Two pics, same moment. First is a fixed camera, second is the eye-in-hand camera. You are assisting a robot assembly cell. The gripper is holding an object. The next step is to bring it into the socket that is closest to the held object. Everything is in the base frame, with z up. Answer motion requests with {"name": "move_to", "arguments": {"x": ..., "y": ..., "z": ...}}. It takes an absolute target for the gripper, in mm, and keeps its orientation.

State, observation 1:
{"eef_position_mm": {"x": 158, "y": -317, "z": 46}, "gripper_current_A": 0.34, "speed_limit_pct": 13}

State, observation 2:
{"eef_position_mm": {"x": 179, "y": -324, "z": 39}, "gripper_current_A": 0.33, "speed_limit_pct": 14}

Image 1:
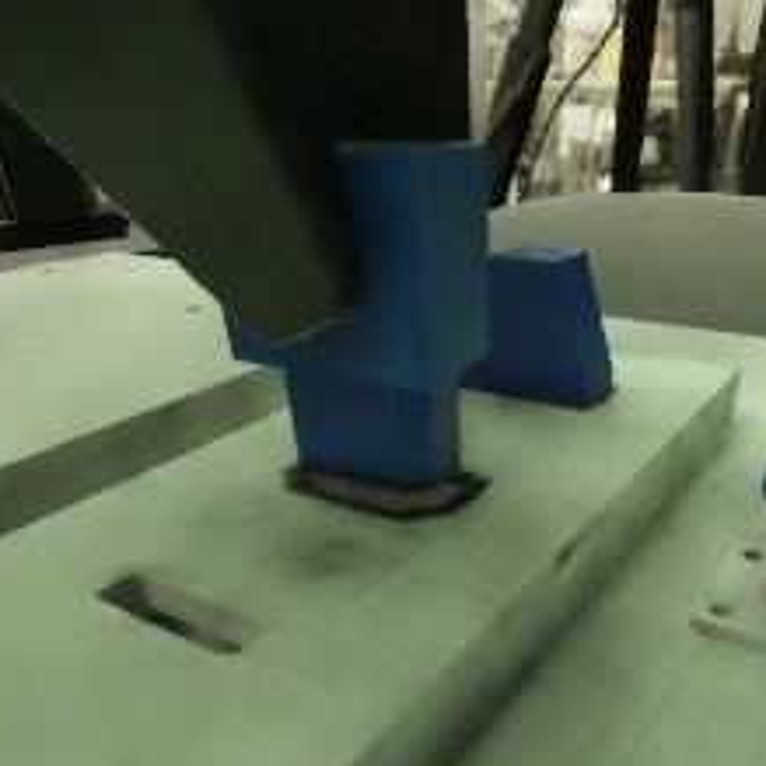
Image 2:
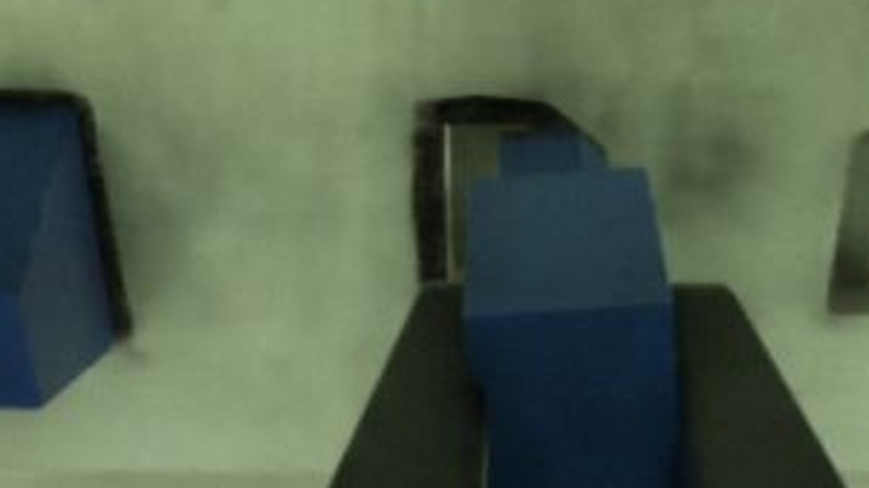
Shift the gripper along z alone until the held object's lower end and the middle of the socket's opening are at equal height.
{"name": "move_to", "arguments": {"x": 179, "y": -324, "z": 35}}
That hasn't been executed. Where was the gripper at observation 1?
{"x": 158, "y": -317, "z": 46}
